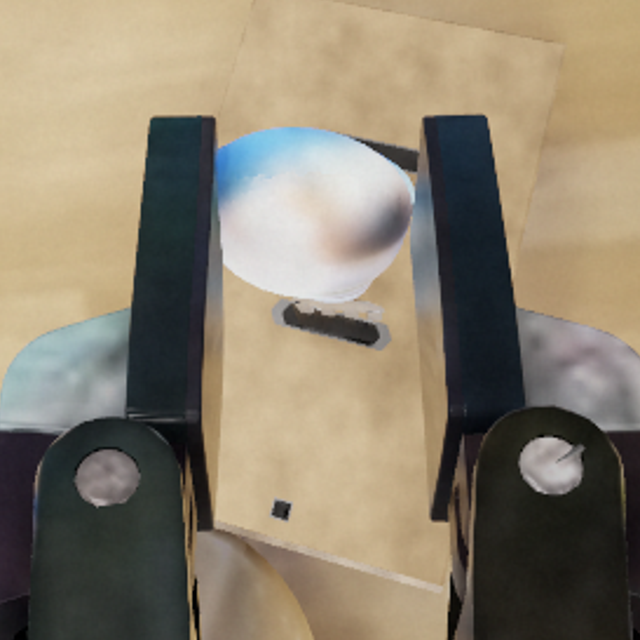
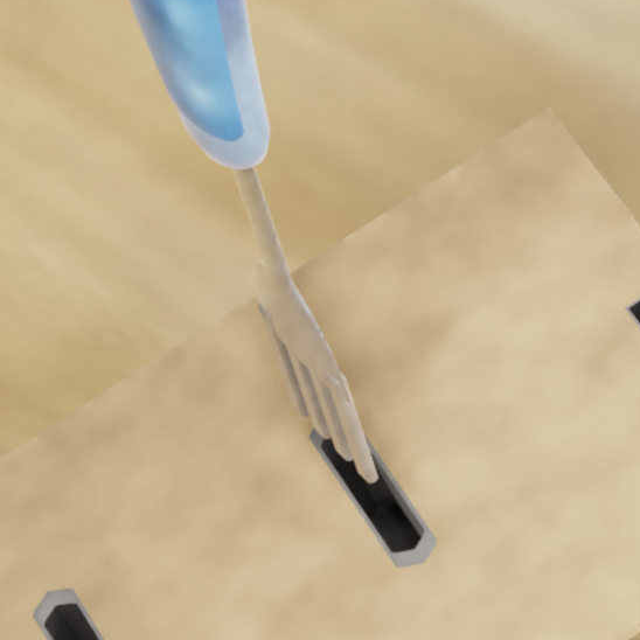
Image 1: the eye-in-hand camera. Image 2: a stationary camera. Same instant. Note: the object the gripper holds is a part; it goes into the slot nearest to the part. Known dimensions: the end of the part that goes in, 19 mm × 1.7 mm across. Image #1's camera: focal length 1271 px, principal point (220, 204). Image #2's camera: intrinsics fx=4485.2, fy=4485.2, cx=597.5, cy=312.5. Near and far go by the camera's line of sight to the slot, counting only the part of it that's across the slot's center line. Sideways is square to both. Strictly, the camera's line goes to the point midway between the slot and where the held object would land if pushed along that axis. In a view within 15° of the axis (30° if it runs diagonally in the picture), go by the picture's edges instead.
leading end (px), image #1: (340, 313)
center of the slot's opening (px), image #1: (330, 324)
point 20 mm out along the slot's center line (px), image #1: (323, 301)
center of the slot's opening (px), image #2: (372, 487)
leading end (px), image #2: (335, 443)
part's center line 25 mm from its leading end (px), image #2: (291, 313)
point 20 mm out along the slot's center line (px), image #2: (324, 405)
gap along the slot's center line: 9 mm
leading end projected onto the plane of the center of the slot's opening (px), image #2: (356, 478)
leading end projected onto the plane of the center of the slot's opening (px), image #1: (342, 323)
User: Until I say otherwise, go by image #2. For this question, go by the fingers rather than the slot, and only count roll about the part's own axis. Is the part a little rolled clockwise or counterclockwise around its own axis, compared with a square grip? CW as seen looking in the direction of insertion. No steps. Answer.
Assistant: clockwise
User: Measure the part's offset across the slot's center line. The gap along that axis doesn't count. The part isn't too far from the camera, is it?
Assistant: Yes, it is.
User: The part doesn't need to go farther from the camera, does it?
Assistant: No, it doesn't.
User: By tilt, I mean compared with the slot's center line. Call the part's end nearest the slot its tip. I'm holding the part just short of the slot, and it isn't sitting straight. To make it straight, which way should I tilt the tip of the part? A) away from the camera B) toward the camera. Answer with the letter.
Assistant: A
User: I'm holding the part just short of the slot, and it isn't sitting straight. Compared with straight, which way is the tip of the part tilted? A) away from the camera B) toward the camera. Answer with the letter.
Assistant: B
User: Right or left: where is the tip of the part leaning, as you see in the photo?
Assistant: left
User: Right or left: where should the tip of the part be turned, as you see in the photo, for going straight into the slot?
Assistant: right
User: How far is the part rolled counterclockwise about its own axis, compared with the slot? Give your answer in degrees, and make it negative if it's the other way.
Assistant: 7.9
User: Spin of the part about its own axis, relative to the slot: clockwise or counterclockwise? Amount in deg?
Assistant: 7.9° counterclockwise
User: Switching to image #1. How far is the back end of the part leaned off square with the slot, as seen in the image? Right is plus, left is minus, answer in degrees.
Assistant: 1.6°
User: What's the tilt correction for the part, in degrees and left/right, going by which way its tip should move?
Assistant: 1.6° right
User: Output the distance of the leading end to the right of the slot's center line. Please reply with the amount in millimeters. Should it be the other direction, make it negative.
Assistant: 3
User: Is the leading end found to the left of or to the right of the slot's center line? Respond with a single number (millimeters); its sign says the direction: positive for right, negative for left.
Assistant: 3
